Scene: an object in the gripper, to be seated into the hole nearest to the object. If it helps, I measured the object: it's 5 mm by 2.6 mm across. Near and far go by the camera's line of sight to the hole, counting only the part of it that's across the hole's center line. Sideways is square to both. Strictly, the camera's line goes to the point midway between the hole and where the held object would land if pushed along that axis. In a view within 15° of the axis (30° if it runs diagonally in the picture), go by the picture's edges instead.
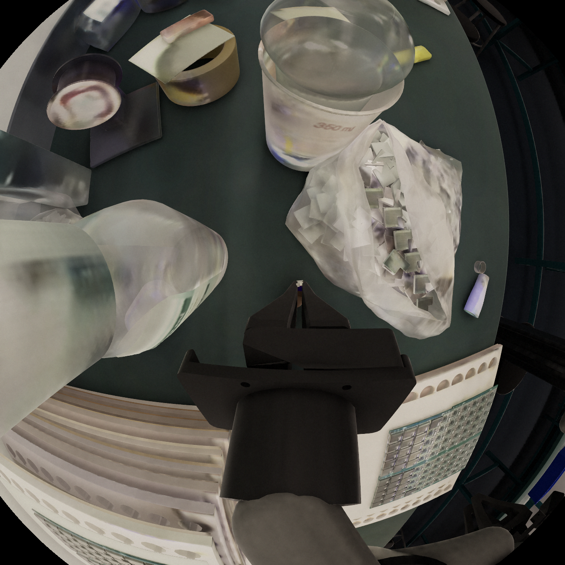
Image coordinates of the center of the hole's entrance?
[301, 288]

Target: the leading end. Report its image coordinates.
[299, 282]

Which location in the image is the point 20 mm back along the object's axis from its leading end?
[299, 284]

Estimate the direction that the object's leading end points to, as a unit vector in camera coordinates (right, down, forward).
[0.08, -0.10, 0.99]

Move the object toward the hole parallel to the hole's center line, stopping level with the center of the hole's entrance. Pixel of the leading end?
[298, 285]

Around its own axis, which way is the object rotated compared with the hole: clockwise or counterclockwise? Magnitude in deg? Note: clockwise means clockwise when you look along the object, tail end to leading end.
Can't tell exactly from this view: probably between 22 deg clockwise and 19 deg counterclockwise. I'd look again from closer, or from another side.

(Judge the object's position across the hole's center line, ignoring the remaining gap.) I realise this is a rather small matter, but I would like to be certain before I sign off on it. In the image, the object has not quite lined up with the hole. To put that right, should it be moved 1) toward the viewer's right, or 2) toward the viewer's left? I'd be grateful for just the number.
1

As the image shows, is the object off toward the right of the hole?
No

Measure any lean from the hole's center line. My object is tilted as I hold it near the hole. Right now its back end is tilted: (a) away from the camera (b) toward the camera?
b

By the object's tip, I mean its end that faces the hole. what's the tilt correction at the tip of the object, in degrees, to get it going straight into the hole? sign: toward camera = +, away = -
+28°

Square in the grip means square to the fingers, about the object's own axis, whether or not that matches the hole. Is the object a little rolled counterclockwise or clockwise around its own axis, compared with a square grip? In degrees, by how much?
Unclear from this view: somewhere between 19 deg clockwise and 22 deg counterclockwise. I'd look again from closer, or from another side.

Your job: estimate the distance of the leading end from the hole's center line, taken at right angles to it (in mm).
4.2 mm
